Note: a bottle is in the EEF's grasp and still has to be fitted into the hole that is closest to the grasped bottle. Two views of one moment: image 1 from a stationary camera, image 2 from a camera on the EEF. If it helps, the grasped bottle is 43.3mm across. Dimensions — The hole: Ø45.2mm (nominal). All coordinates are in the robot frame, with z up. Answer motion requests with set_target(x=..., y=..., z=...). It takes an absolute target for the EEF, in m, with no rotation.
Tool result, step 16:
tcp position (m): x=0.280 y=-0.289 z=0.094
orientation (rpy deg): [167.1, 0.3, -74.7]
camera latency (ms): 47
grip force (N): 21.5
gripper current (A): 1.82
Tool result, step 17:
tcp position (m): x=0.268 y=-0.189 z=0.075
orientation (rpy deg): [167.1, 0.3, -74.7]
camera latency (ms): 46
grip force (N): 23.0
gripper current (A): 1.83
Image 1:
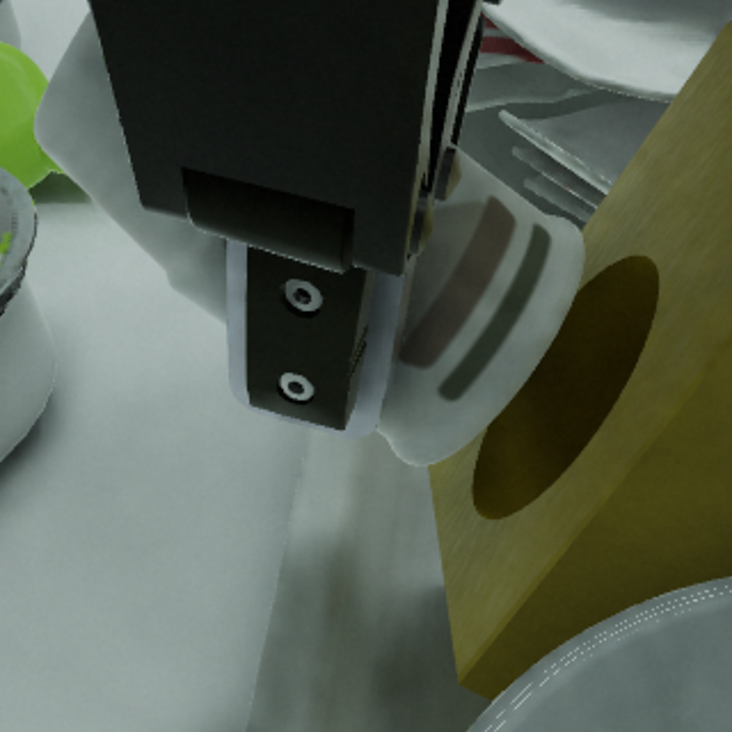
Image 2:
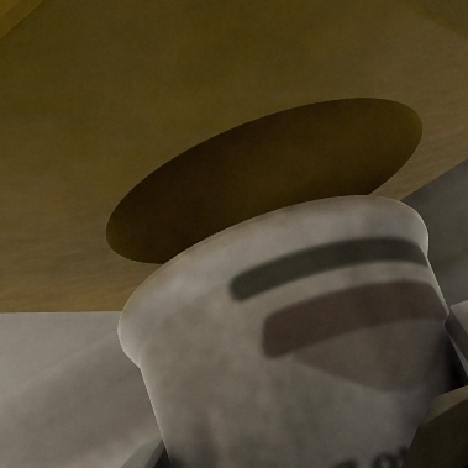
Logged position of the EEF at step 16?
x=0.280 y=-0.289 z=0.094
